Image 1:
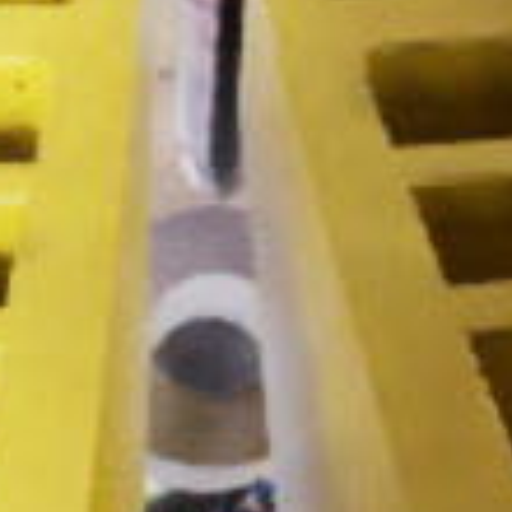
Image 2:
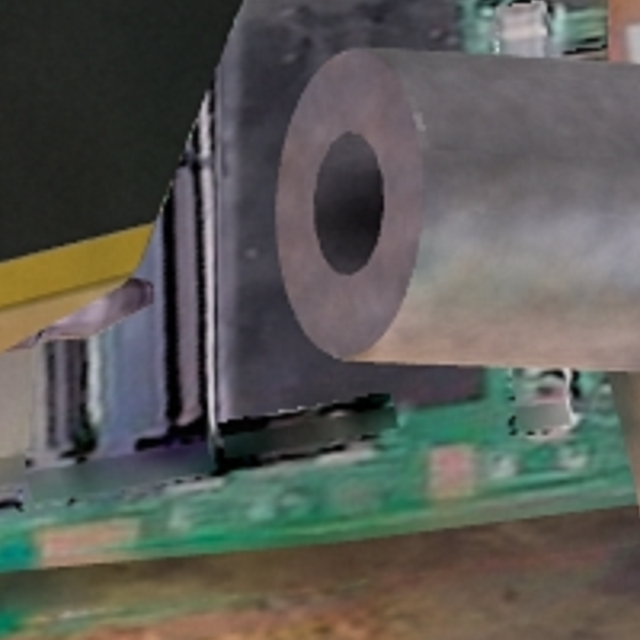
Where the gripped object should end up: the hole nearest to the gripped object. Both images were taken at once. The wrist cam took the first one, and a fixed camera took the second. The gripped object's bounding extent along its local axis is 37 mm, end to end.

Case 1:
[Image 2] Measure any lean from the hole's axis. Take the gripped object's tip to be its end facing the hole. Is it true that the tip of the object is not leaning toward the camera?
No
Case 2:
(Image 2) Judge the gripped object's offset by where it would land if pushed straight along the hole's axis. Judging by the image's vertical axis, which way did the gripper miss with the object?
Down
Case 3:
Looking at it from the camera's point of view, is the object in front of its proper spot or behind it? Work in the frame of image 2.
behind
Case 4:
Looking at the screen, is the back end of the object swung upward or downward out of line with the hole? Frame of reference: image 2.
downward
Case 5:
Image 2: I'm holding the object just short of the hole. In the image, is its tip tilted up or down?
Up
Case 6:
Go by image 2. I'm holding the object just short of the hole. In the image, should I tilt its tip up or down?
Down
